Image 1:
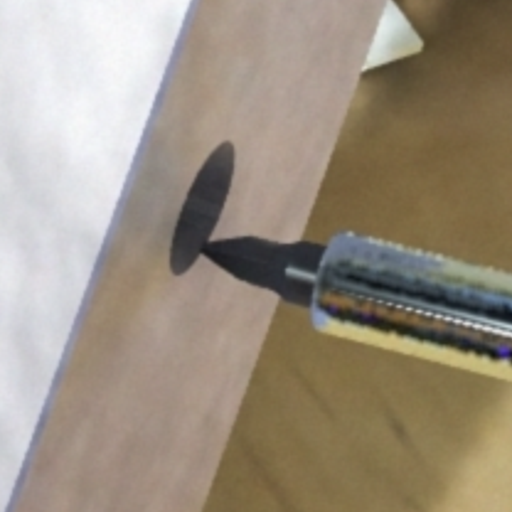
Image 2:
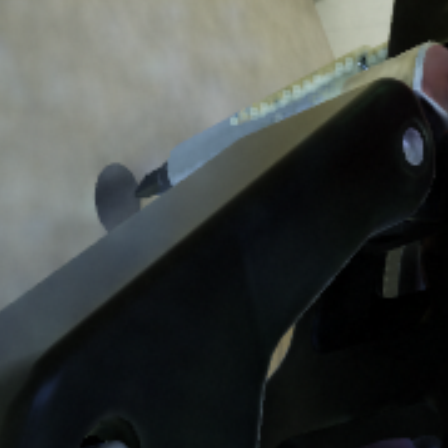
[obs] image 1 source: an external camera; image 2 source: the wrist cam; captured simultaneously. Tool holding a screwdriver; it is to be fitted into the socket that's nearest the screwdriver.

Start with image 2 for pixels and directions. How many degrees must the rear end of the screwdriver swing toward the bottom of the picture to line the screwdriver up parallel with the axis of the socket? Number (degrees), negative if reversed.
-1

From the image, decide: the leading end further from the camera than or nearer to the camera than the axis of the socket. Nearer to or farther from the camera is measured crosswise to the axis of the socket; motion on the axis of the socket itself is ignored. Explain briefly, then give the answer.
Image 2: leading end at (136, 194), socket at (118, 199)
Image 1: leading end at (201, 248), socket at (203, 208)
Let g be the gap along the axis, d the offset away from image 2's camera, and s the offset downward in image 2
s ≈ 0.8 mm
In image 2 it looks 3.1 mm out along the axis: 0.8 g + 0.59 d = 3.1
In image 1 it looks 3.5 mm across the axis (down is positive): 0.98 d + 0.19 s = 3.5
Solving: g = 1.4 mm, d = 3.4 mm
Answer: Further

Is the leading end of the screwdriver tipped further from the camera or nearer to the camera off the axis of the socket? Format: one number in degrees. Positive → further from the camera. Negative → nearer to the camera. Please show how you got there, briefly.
If it were straight, the screwdriver would be seen about 54° from end-on
It's seen about 46° from end-on
Its rear end leans 54 - 46 = 8° nearer to the camera, so its leading end points further from the camera
Answer: 8

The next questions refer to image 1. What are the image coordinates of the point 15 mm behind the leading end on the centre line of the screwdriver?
(351, 285)

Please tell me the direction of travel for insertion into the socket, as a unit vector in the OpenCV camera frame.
[-0.91, -0.33, 0.26]

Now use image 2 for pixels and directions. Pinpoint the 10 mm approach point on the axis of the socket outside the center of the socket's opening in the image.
(160, 175)

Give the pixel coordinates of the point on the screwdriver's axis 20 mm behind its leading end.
(211, 154)

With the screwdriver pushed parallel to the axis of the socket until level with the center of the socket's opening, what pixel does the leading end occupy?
(130, 198)

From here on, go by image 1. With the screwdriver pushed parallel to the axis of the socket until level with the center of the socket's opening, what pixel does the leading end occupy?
(188, 242)

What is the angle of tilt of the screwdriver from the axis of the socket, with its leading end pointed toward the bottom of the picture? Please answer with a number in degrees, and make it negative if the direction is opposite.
8
